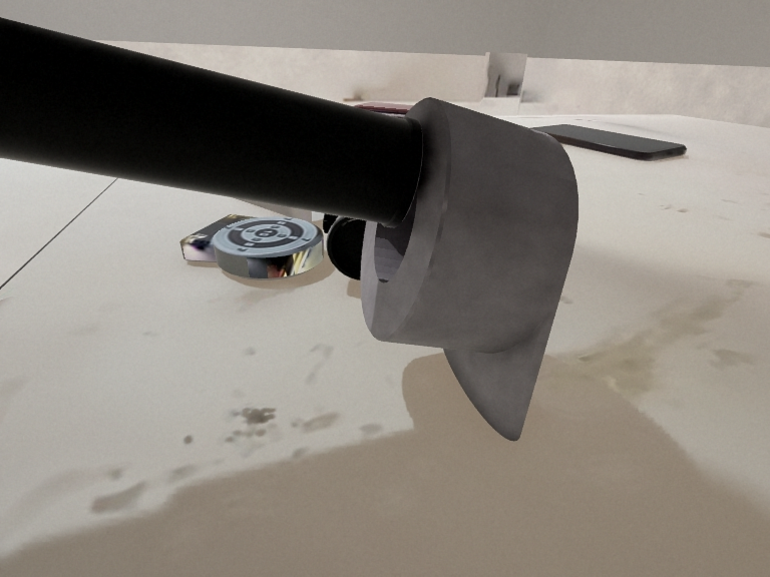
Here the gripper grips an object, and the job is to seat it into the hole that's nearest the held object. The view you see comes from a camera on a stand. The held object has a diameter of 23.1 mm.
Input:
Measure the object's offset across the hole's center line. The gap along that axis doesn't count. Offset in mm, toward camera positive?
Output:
2.5 mm
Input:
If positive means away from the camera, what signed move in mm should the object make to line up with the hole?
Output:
+2.5 mm
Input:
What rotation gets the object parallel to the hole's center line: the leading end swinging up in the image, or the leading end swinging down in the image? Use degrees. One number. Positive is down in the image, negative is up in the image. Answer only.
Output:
2
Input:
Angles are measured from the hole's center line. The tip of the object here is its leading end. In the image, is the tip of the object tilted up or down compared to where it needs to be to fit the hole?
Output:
up
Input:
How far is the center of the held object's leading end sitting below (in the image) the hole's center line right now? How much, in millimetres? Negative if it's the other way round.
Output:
-10.6
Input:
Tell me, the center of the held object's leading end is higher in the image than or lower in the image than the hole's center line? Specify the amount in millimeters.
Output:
higher, 10.6 mm
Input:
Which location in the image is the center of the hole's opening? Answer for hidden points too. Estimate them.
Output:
[392, 222]
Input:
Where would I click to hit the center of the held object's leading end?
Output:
[403, 175]
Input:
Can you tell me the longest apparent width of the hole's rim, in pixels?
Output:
125 px
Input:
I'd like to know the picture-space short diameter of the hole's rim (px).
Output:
36 px
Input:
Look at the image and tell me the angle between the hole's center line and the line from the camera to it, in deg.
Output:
73 degrees
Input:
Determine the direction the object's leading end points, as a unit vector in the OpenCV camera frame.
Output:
[0.95, 0.12, 0.28]
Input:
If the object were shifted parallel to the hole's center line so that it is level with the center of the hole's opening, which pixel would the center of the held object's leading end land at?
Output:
[406, 176]
